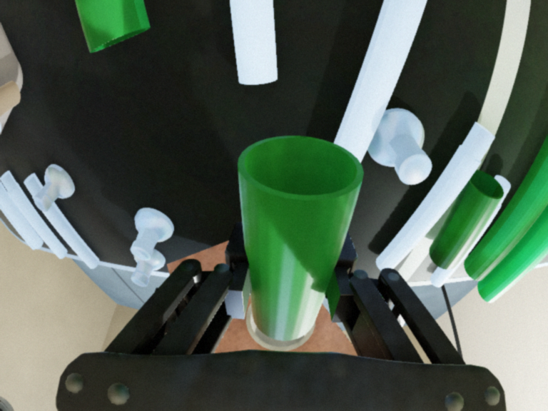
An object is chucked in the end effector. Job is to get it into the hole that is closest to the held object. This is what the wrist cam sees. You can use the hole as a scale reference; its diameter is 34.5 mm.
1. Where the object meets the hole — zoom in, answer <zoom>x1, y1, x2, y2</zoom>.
<zoom>140, 60, 470, 390</zoom>
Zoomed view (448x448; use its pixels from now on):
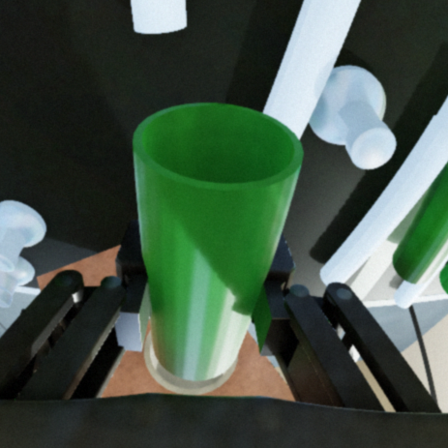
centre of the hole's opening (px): [191, 350]
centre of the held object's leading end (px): [196, 340]
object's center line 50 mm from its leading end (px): [207, 246]
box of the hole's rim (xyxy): [150, 314, 232, 388]
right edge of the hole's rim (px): [232, 352]
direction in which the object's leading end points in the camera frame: [-0.02, 0.77, 0.64]
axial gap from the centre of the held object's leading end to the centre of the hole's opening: 24.5 mm
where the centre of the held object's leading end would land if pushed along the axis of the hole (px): [193, 361]

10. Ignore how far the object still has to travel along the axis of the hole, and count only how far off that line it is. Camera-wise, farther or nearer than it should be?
Nearer

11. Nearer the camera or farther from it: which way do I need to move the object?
Farther from it.

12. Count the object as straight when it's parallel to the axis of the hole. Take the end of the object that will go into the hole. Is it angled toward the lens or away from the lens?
Toward the lens

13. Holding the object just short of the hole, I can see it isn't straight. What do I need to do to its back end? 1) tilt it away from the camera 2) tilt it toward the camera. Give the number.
2

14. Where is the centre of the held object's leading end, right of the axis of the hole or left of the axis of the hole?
right

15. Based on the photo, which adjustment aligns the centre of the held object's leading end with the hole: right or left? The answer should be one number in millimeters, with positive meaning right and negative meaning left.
-1.5
